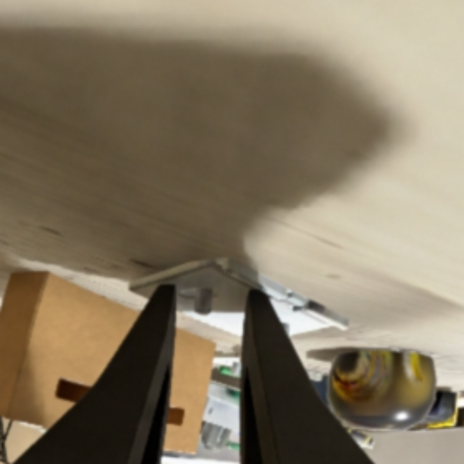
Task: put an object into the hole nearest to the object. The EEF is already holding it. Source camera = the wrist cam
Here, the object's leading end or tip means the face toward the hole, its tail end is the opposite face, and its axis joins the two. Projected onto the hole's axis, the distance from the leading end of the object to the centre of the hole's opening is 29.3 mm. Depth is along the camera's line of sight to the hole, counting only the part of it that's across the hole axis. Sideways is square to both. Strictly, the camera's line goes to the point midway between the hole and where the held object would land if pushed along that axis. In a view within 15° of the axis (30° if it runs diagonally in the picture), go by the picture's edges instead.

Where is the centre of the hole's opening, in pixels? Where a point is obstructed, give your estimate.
(126, 405)
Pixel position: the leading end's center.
(199, 317)
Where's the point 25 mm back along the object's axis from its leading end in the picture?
(291, 294)
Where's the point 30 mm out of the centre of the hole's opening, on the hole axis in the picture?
(213, 421)
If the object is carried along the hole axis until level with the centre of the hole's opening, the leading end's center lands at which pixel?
(116, 315)
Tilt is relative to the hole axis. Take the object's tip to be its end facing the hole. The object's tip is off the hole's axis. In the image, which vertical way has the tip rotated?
Down
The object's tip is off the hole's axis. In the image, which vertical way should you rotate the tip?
Up
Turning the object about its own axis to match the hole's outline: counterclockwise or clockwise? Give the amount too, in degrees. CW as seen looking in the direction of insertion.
0°
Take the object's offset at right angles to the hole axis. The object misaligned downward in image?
No
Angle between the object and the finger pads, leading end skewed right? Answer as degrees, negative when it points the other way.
-47
